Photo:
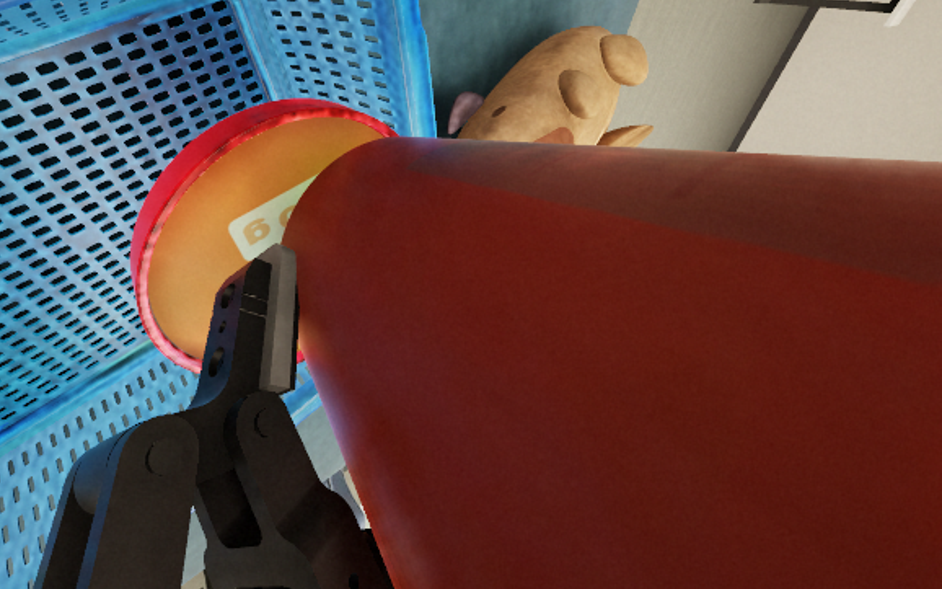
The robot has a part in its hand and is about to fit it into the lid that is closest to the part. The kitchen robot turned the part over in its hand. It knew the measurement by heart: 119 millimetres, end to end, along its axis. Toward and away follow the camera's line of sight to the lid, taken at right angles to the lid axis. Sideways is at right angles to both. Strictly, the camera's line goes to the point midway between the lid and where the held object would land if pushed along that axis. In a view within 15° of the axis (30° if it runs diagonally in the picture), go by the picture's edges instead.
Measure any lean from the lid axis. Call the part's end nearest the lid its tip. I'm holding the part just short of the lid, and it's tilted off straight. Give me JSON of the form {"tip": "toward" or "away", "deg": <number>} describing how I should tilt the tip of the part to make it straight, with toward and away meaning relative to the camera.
{"tip": "toward", "deg": 13}

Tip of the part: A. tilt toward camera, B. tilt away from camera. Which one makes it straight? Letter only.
A

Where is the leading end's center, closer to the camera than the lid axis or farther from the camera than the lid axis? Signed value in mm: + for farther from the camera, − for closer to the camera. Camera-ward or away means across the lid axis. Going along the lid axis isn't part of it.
5.8

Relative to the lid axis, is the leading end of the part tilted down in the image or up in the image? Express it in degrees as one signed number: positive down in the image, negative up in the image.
2

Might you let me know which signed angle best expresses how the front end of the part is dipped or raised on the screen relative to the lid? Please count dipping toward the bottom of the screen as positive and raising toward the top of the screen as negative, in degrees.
+2°

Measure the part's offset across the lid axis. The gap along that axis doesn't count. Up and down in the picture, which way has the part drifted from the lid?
Up

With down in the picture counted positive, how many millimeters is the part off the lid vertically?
-22.1 mm
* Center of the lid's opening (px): [310, 258]
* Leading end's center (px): [387, 249]
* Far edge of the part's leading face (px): [439, 304]
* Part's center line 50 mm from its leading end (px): [488, 320]
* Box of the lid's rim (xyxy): [151, 119, 418, 373]
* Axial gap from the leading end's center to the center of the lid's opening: 19.9 mm
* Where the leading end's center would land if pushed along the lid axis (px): [357, 224]
